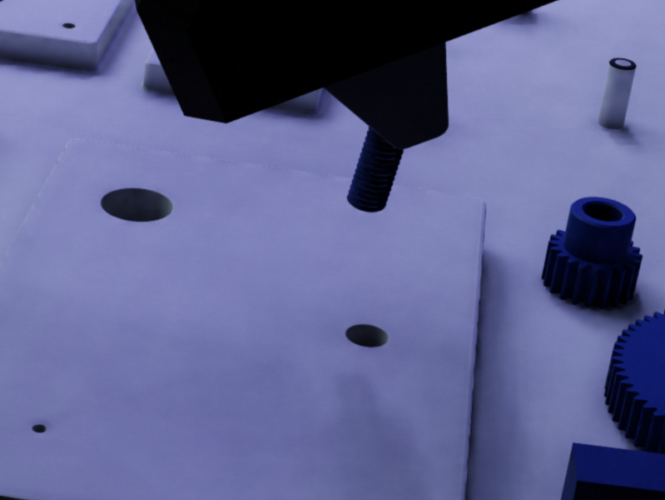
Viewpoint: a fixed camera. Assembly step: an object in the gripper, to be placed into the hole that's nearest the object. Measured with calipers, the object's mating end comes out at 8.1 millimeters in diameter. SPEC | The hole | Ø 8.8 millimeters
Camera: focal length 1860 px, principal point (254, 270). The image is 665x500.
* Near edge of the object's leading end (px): (364, 212)
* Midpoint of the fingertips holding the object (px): (407, 114)
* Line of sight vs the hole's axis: 59°
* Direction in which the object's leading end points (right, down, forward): [-0.23, 0.80, 0.56]
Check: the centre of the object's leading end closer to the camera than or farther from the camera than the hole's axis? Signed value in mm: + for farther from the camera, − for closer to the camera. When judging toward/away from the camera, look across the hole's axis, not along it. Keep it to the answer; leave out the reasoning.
0
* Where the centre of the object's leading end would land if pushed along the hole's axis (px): (348, 331)
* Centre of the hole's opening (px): (367, 335)
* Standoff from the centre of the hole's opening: 31 mm
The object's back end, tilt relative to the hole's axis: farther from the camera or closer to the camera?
Closer
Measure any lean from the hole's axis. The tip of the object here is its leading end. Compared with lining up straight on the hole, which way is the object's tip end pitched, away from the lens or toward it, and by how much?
Away from the lens, 5°
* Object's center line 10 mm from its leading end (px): (379, 161)
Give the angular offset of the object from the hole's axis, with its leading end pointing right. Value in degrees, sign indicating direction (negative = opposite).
-8
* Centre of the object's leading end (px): (366, 202)
